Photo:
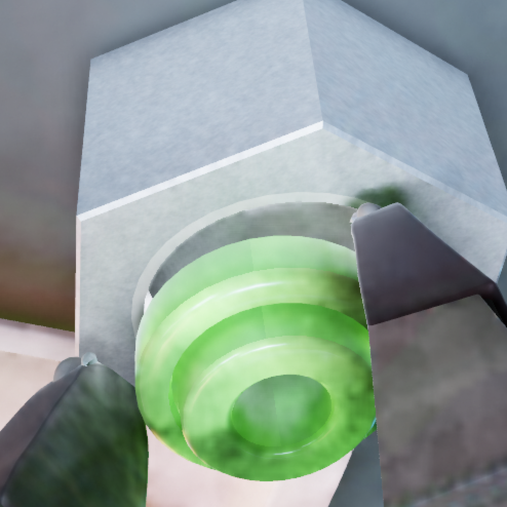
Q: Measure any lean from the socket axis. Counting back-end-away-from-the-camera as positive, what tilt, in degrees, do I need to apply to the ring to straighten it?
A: 6.4 degrees
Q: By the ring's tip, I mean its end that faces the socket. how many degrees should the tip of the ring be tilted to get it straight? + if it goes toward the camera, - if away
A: +6.4°
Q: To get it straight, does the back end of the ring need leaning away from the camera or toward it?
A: Away from the camera
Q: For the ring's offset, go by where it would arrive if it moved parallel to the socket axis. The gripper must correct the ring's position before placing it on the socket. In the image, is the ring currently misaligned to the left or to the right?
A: To the left
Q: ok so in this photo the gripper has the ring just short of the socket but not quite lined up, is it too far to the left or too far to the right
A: too far to the left
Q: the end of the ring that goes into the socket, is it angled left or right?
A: left
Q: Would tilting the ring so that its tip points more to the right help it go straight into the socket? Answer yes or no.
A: yes
